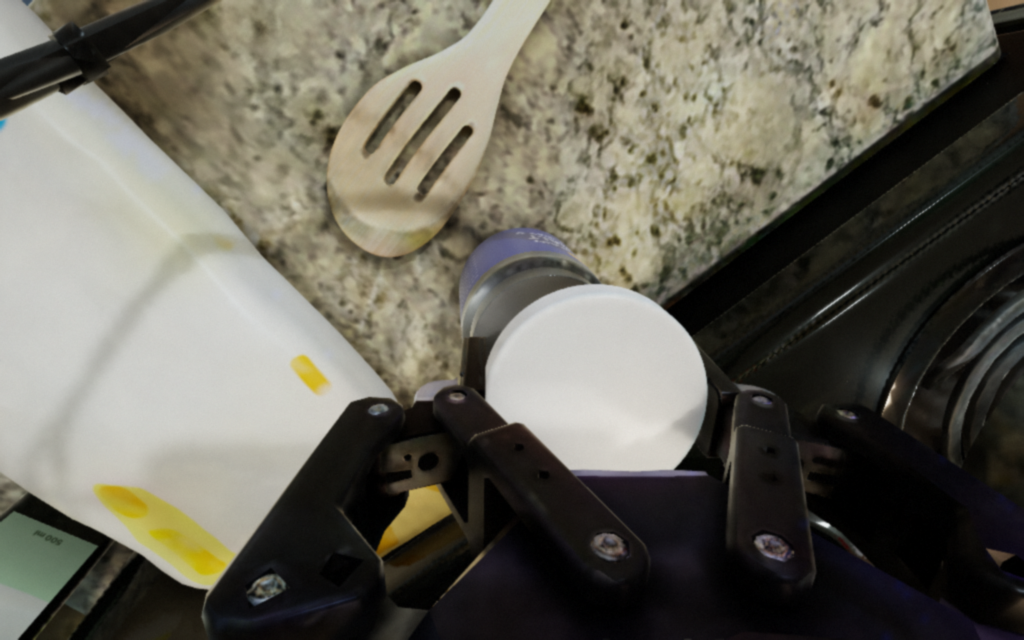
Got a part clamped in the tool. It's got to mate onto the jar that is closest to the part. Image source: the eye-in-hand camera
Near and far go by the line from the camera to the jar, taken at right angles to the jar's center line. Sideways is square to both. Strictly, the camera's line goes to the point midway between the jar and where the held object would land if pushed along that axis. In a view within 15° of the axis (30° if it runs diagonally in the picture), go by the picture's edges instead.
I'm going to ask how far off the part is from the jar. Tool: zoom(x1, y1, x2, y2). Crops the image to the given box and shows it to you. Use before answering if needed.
zoom(430, 190, 820, 580)
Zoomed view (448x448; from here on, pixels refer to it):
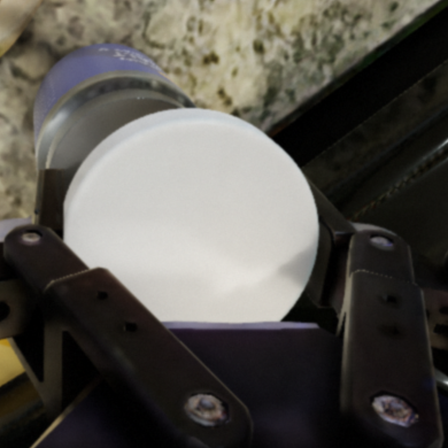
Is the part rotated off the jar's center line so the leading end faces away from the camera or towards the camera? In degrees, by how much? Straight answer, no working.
7 deg away
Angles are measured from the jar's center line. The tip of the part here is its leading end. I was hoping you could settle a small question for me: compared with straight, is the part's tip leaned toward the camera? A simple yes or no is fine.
No
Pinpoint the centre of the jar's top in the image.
[135, 184]
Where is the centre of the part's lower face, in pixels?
[183, 229]
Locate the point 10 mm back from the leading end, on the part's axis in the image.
[191, 246]
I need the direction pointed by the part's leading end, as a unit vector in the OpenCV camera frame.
[-0.06, -0.26, 0.96]
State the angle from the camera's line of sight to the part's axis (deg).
27
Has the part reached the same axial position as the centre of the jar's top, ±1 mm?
No
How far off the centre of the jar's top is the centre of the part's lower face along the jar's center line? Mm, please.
36.8 mm
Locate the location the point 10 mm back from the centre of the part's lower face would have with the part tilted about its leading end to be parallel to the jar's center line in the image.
[194, 249]
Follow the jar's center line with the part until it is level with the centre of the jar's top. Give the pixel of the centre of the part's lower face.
[151, 175]
